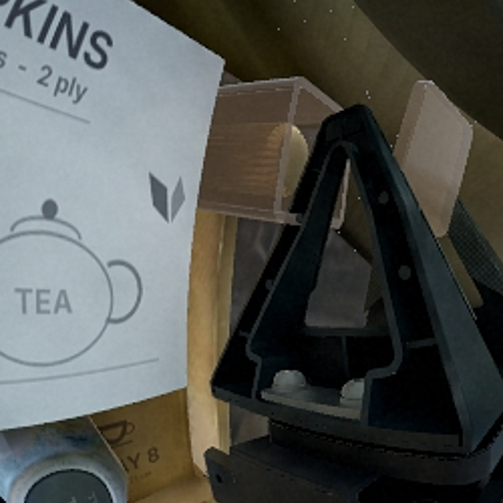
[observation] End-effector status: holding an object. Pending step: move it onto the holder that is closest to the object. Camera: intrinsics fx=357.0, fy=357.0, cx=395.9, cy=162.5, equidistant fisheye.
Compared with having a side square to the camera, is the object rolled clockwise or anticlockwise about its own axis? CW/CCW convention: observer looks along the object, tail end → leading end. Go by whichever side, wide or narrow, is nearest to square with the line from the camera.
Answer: Clockwise

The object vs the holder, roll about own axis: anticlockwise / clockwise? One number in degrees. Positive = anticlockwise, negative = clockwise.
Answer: -2

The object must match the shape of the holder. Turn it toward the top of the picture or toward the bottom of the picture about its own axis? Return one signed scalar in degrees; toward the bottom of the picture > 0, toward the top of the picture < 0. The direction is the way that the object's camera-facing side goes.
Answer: 2

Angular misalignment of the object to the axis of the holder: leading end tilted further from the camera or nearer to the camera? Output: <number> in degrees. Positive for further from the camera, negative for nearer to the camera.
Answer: 15

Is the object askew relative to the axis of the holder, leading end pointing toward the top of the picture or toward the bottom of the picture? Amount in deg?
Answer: 8° up

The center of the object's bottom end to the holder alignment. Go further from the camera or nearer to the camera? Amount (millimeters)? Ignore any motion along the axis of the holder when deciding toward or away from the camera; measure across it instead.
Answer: 11 mm nearer

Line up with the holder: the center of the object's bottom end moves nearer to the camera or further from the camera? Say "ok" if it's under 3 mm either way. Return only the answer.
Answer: Nearer

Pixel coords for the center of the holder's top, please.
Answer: [321, 160]

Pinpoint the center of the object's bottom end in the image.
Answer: [428, 165]

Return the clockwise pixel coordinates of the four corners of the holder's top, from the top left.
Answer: [296, 70], [356, 118], [343, 229], [272, 222]

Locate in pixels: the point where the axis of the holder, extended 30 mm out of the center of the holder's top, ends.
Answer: [421, 163]

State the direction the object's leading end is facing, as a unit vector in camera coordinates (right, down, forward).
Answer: [-0.83, -0.16, 0.53]

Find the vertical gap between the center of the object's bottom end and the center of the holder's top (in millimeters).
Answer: 29

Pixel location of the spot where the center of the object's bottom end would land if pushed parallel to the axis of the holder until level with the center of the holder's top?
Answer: [338, 162]
